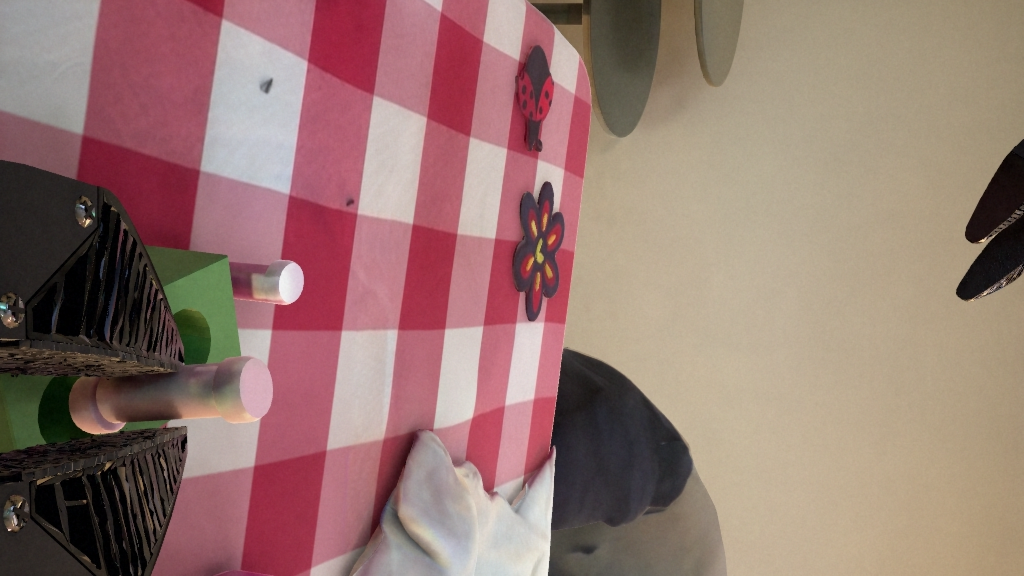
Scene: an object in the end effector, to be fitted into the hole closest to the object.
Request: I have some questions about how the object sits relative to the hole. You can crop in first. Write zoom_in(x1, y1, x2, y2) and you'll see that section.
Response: zoom_in(10, 190, 380, 560)
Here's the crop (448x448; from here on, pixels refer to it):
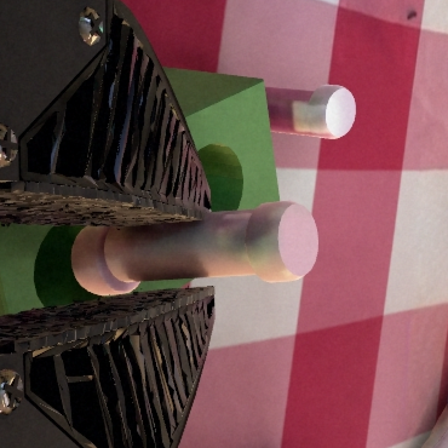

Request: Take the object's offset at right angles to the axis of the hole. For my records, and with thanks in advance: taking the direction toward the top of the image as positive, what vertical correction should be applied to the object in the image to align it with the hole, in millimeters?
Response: -1.5 mm

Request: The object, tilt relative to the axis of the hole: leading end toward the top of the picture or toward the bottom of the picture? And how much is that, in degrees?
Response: 13° down

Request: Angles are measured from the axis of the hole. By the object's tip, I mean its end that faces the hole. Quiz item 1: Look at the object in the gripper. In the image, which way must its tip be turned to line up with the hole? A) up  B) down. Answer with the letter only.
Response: A

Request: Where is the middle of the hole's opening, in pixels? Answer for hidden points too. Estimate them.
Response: [78, 264]

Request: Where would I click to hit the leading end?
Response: [95, 258]

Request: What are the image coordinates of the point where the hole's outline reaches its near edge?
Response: [35, 255]

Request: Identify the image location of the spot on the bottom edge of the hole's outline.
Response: [62, 317]

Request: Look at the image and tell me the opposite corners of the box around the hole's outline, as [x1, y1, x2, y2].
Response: [33, 210, 119, 317]

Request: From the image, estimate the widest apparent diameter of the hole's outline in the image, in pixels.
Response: 110

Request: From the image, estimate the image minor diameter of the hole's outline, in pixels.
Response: 80

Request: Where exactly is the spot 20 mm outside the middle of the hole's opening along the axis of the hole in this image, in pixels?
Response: [170, 283]

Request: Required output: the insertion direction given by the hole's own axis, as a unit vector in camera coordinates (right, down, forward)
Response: [-0.92, -0.11, 0.38]

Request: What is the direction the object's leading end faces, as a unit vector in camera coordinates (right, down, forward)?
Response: [-0.95, 0.10, 0.31]

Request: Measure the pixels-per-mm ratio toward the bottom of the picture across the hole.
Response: 6.1

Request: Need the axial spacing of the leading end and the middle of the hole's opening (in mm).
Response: 3.6

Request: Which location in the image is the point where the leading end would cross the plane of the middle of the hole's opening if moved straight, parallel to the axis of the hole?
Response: [79, 254]

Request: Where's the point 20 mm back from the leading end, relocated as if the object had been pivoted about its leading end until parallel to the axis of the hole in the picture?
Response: [189, 277]

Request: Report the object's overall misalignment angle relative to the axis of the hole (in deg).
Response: 13
